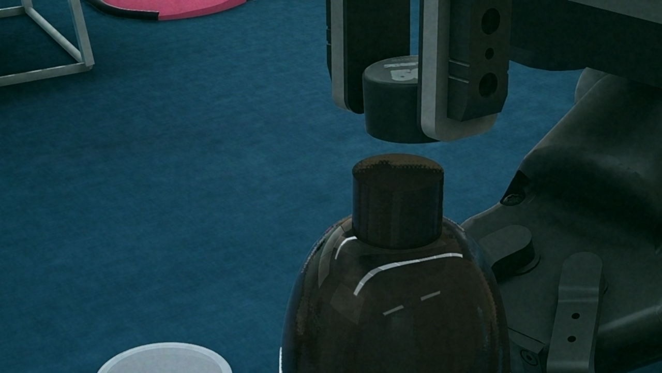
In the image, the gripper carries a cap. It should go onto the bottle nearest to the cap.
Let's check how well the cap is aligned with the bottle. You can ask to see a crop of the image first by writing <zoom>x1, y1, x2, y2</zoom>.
<zoom>250, 0, 510, 260</zoom>
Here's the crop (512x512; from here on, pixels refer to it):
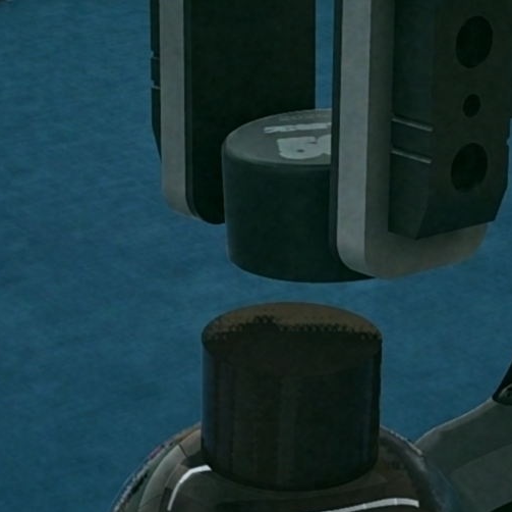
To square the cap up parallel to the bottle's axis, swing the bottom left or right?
left
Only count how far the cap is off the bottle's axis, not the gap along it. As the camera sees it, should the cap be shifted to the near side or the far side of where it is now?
the near side
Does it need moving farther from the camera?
No.
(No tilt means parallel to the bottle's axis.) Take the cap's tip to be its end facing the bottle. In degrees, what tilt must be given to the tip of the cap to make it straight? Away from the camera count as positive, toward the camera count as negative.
+4°
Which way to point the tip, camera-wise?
Away from the camera.
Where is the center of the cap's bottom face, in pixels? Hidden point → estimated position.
[331, 248]
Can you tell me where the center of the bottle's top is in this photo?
[291, 337]
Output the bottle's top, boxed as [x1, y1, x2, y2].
[201, 300, 382, 376]
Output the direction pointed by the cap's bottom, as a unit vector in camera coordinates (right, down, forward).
[0.06, 0.93, 0.36]
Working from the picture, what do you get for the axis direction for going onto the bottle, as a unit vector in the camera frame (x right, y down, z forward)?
[0.01, 0.90, 0.43]
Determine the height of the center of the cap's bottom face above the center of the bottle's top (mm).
9.1 mm
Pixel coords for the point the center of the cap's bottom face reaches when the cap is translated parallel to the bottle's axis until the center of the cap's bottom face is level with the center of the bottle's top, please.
[330, 310]
